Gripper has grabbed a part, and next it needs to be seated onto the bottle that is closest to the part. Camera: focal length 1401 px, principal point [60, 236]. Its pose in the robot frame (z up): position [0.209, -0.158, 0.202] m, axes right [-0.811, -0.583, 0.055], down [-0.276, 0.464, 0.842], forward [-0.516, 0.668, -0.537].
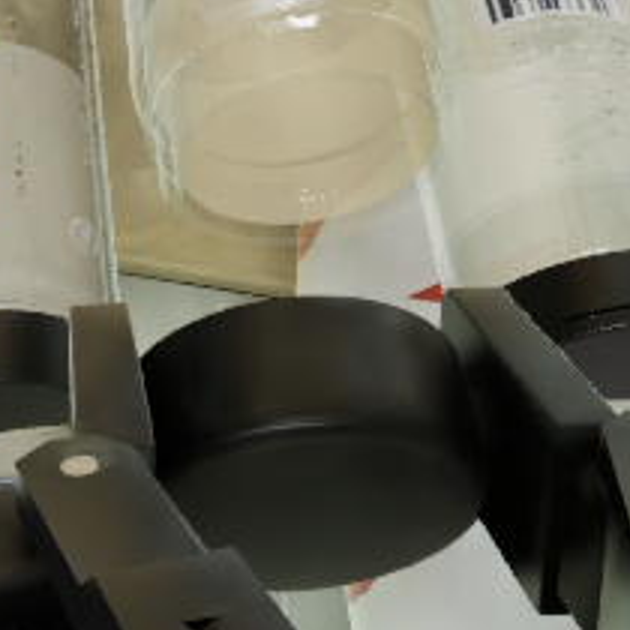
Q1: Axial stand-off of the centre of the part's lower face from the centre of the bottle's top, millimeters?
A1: 25.7 mm
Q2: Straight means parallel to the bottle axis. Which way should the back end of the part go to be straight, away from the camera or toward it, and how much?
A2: Away from the camera, 6 degrees.
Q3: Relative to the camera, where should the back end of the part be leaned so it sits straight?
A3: Away from the camera
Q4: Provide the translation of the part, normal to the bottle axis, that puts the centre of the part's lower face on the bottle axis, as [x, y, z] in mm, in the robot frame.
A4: [2.2, -11.5, 0.0]
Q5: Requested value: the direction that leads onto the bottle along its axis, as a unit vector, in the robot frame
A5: [0.00, 0.00, -1.00]
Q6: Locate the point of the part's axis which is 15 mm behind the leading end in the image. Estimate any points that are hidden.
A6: [305, 506]
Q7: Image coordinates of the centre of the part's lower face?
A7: [287, 393]
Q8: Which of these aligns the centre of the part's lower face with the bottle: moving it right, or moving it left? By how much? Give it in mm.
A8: Right, 7.2 mm
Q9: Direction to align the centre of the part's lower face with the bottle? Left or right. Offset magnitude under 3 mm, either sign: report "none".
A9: Right
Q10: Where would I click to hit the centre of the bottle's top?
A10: [309, 166]
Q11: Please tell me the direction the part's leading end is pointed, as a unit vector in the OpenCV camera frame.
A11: [-0.03, -0.78, 0.62]
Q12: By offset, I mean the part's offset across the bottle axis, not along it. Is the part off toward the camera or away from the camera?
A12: away from the camera
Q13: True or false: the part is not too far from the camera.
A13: False
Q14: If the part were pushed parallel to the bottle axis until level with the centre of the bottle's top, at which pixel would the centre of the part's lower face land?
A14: [259, 215]
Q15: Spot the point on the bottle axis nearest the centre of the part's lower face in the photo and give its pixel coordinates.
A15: [343, 350]
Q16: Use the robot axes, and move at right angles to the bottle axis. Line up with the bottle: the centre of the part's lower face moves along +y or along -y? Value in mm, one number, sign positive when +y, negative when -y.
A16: -11.5
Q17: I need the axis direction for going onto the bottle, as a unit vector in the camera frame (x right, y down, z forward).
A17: [-0.06, -0.84, 0.54]
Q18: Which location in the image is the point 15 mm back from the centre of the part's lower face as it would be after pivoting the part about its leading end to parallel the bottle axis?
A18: [306, 511]
